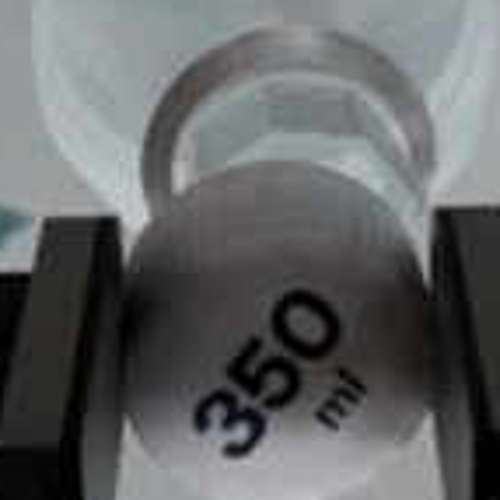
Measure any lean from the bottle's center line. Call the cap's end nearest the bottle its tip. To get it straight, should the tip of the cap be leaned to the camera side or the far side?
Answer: Lean it 3° to the camera side.
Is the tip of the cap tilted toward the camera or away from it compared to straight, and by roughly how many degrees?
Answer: Away from the camera, 3°
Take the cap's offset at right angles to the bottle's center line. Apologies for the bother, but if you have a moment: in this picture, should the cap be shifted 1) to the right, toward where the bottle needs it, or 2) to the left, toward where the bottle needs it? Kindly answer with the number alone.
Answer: 1
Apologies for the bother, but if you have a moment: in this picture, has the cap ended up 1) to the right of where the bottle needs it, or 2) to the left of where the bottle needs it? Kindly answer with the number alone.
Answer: 2
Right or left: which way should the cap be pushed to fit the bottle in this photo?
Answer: It should be pushed to the right.
